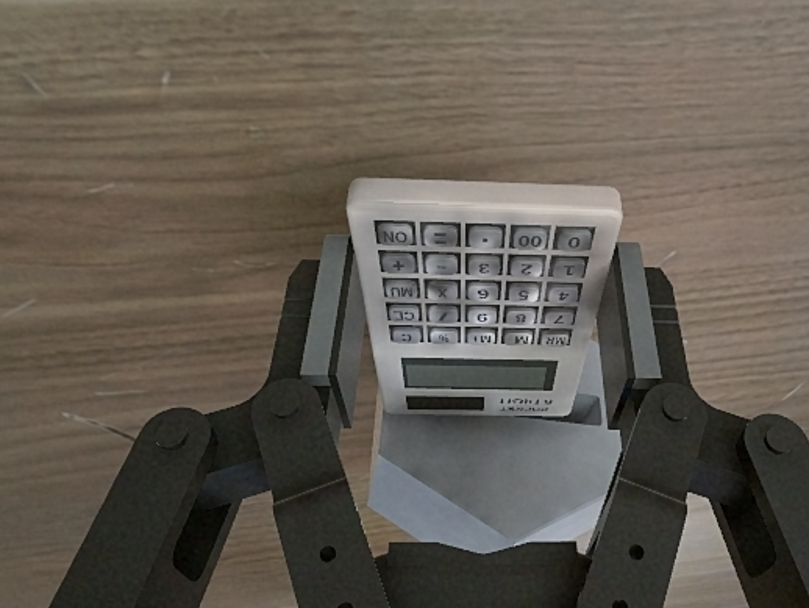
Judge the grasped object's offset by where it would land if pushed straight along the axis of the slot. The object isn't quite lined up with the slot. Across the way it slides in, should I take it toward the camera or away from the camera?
away
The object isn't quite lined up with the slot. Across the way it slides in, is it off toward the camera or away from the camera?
toward
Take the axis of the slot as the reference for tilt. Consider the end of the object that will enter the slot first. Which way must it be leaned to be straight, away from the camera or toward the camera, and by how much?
Toward the camera, 7°
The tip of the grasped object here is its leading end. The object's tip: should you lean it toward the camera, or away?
toward
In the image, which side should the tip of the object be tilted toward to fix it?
Left
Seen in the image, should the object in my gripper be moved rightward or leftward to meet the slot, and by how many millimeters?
Rightward, 9.3 mm
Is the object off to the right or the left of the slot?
It's off to the left.
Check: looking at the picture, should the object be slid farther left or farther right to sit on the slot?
Farther right
